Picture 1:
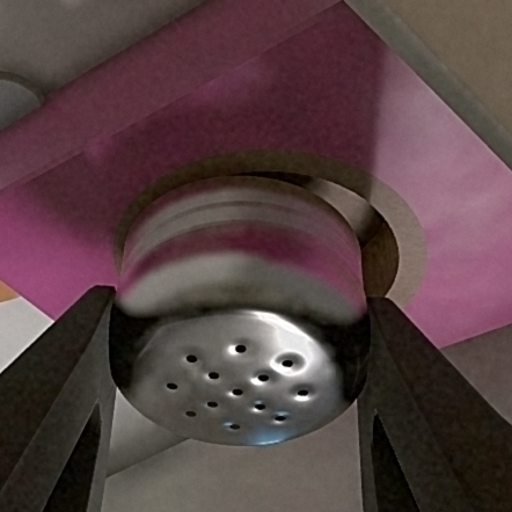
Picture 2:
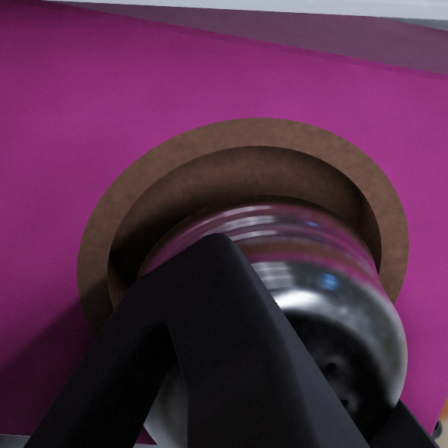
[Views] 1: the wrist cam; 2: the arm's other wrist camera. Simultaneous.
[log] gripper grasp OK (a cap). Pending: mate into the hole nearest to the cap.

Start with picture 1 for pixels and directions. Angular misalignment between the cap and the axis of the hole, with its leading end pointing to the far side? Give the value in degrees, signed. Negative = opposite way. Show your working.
Leading end at (242, 263)
20 mm back along its center line: (238, 383)
If it were straight, that would be at (237, 387)
The difference has a component of 3.6 px to the near side
At about 4.57 px/mm, that's 3.6 / 4.57 = 0.8 mm
Its rear end leans asin(0.8 / 20) = 2° that way, so its leading end points to the far side
Final answer: 2

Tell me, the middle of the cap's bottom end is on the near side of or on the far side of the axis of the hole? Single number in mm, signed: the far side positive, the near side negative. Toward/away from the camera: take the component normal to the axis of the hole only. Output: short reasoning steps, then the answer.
Picture 1: leading end at (242, 263), hole at (268, 264)
Picture 2: leading end at (256, 300), hole at (247, 268)
Let g be the gap along the axis, d the offset away from picture 1's camera, and s the offset to the right in picture 1
s ≈ -3.8 mm
In picture 1 it looks -0.2 mm out along the axis: 0.76 g + 0.65 d + 0.01 s = -0.2
In picture 2 it looks 0.1 mm across the axis (right is positive): 0.88 d - 0.48 s = 0.1
Solving: g = 1.5 mm, d = -2.0 mm
Final answer: -2.0

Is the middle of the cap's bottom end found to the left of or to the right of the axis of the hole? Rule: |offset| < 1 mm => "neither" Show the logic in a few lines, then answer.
Leading end at (242, 263), hole at (268, 264)
Gap along the axis ≈ 1.5 mm
Pushed straight in, it lands at (242, 255)
Its miss has a component of 26.7 px left
Scale that way ≈ 6.99 px/mm
Offset = 26.7 / 6.99 = 3.8 mm
Final answer: Left
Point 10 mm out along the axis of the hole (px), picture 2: (259, 312)
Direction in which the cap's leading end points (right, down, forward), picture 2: [-0.17, -0.52, 0.83]
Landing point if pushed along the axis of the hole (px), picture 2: (255, 293)

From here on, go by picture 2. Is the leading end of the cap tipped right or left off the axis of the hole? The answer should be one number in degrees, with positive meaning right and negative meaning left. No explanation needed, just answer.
2

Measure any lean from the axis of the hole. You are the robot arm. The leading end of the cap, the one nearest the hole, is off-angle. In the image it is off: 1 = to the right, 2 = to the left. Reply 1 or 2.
1
